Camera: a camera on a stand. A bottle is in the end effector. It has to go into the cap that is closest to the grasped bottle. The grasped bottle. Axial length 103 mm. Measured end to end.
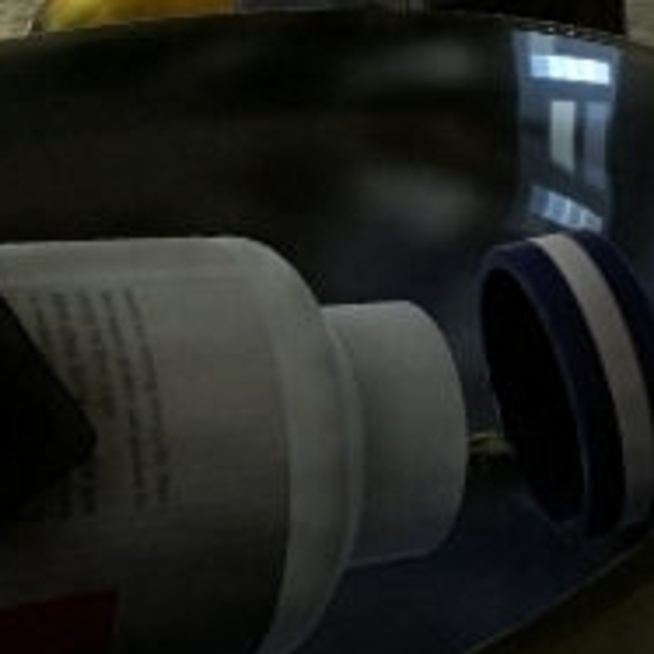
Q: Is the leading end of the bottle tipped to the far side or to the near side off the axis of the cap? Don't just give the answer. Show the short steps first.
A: If it were straight, the bottle would be seen about 80° from end-on
It's seen about 64° from end-on
Its back end leans 80 - 64 = 16° to the near side, so its leading end points to the far side
Answer: Far side
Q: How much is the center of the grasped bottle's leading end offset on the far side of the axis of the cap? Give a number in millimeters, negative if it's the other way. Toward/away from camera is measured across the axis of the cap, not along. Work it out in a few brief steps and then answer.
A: Leading end at [405, 427], cap at [529, 397]
Gap along the axis ≈ 15.9 mm
Pushed straight in, it lands at [524, 390]
Its miss has a component of 3.1 px to the far side
Scale that way ≈ 2.01 px/mm
Offset = 3.1 / 2.01 = 1.5 mm
Answer: 1.5
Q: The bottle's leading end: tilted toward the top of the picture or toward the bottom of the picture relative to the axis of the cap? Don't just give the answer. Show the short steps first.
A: Leading end at [405, 427]
30 mm back along its center line: [163, 457]
If it were straight, that would be at [157, 503]
The difference has a component of 41.6 px toward the top of the picture
At about 8.68 px/mm, that's 41.6 / 8.68 = 4.8 mm
Its back end leans asin(4.8 / 30) = 9° that way, so its leading end points toward the bottom of the picture
Answer: Down
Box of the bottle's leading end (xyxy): [350, 301, 467, 554]
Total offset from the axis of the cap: 1.9 mm
